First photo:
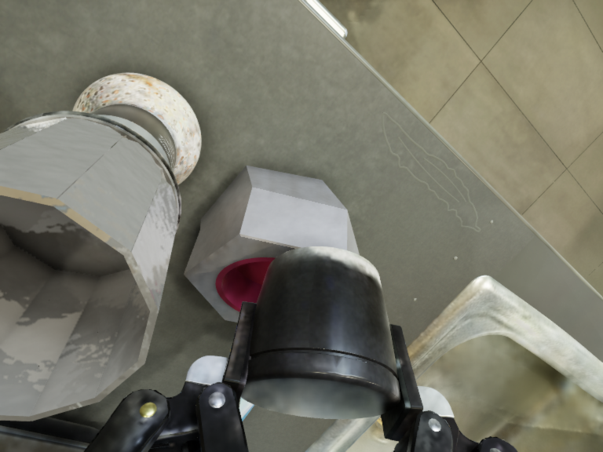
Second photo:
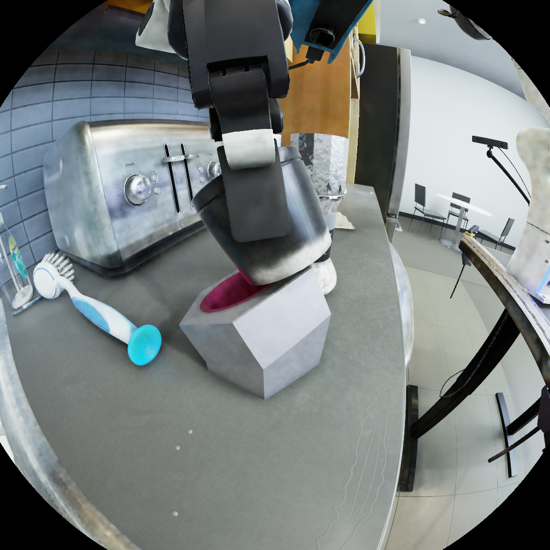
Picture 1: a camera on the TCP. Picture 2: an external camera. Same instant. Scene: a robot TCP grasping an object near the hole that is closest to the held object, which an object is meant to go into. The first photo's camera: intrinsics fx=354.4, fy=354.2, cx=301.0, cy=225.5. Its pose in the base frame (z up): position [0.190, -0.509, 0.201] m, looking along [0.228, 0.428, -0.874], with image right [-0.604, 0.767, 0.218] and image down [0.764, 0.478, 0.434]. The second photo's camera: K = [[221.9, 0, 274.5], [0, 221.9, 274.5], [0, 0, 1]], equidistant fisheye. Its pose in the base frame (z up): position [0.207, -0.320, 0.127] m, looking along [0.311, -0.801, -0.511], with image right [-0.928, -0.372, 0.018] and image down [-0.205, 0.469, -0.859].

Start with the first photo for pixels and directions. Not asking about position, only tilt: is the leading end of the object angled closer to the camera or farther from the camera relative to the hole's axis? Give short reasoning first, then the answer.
Leading end at [322, 277]
50 mm back along its center line: [314, 396]
If it were straight, that would be at [315, 395]
The difference has a component of 2.1 px farther from the camera
At about 0.89 px/mm, that's 2.1 / 0.89 = 2.4 mm
Its tail end leans asin(2.4 / 50) = 3° that way, so its leading end points closer to the camera
Answer: Closer

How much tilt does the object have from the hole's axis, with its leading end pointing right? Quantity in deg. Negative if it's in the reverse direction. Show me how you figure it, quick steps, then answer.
Leading end at [322, 277]
50 mm back along its center line: [314, 396]
If it were straight, that would be at [315, 395]
The difference has a component of 0.9 px left
At about 2.79 px/mm, that's 0.9 / 2.79 = 0.3 mm
Its tail end leans asin(0.3 / 50) = 0° that way
Answer: 0

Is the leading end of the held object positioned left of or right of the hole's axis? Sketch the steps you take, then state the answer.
Leading end at [322, 277], hole at [276, 294]
Gap along the axis ≈ 6.1 mm
Pushed straight in, it lands at [323, 266]
Its miss has a component of 43.4 px right
Scale that way ≈ 2.03 px/mm
Offset = 43.4 / 2.03 = 21.4 mm
Answer: Right

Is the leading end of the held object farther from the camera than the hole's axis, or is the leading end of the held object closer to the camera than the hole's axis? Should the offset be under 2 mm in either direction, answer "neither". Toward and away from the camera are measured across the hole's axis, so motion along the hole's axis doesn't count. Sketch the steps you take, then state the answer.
The first photo: leading end at [322, 277], hole at [276, 294]
The second photo: leading end at [288, 259], hole at [243, 282]
Let g be the gap along the axis, d the offset away from the first photo's camera, and s the offset to the right in the first photo
s ≈ 21.4 mm
In the first photo it looks -10.3 mm out along the axis: 0.86 g + 0.51 d - 0.03 s = -10.3
In the second photo it looks 27.1 mm across the axis (right is positive): -1.0 d - 0.09 s = 27.1
Solving: g = 6.0 mm, d = -29.0 mm
Answer: Closer

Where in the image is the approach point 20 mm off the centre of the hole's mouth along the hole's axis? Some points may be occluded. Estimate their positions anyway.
[270, 330]

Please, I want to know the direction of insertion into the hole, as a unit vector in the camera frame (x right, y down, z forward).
[0.09, -0.74, 0.67]

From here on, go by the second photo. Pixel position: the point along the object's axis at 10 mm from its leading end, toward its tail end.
[280, 243]

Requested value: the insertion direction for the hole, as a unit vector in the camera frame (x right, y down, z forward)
[0.42, 0.86, 0.31]

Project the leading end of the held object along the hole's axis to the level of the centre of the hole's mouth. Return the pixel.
[293, 269]

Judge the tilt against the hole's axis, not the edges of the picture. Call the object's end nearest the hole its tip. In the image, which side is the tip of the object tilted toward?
Right

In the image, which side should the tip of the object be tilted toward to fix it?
Left

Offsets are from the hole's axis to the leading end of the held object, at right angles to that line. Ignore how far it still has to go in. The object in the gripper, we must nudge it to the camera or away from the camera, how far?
Away from the camera, 20.9 mm.

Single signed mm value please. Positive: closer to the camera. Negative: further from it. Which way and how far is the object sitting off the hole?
20.9
